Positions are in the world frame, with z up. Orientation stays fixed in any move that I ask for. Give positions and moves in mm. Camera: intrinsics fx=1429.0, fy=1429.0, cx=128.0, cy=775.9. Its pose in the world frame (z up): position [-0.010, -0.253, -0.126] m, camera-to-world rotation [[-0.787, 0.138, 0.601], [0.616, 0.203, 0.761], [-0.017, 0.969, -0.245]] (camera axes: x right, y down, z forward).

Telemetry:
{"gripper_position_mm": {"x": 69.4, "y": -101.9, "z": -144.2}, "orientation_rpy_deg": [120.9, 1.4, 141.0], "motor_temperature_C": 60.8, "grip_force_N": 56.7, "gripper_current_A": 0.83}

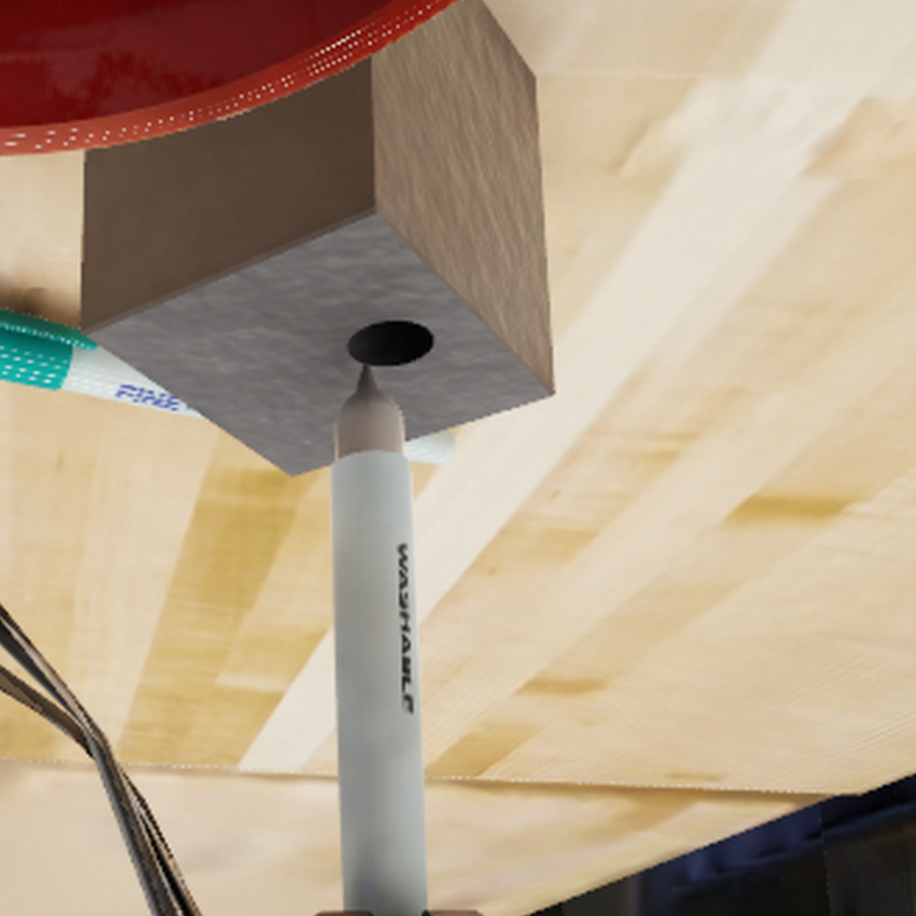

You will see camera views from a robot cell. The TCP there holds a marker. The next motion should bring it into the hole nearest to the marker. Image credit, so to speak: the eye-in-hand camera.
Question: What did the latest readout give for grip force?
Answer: 56.7 N

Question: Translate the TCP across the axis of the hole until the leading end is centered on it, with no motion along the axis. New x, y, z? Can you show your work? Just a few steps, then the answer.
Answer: Now at {"x": 69.4, "y": -101.9, "z": -144.2}
Move by {"x": -3.7, "y": -0.3, "z": 0.0}
x: 69.4 - 3.7 = 65.7
y: -101.9 - 0.3 = -102.2
z: -144.2 + 0.0 = -144.2
=> {"x": 65.7, "y": -102.2, "z": -144.2}
